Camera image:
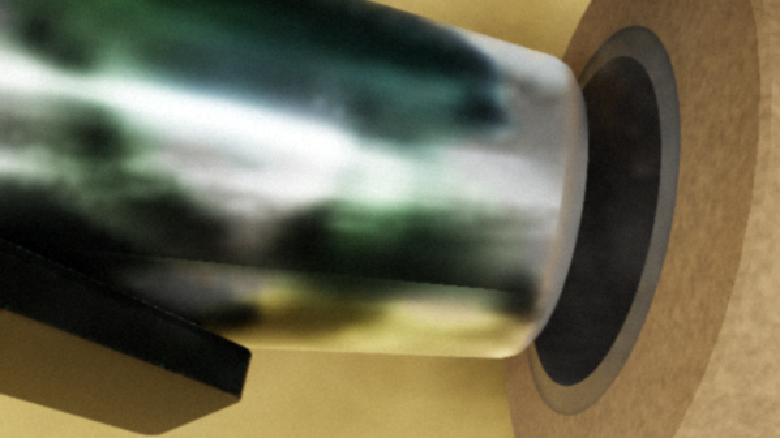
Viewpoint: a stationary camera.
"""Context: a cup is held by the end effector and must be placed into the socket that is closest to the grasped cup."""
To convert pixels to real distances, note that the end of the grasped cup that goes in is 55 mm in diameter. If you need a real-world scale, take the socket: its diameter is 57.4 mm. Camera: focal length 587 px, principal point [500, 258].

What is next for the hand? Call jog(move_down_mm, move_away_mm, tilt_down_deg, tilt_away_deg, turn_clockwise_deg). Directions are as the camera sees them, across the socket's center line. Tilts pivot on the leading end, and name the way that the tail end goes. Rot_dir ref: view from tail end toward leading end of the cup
jog(0.4, -0.3, -1, 0, 0)
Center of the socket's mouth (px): [579, 222]
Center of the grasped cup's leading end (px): [540, 212]
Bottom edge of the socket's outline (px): [549, 377]
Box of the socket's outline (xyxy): [529, 56, 661, 385]
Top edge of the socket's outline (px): [611, 59]
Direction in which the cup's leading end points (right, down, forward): [0.97, 0.15, 0.21]
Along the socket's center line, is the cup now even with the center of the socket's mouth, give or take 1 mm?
No
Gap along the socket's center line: 7.2 mm
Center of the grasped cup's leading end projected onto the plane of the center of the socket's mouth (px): [579, 220]
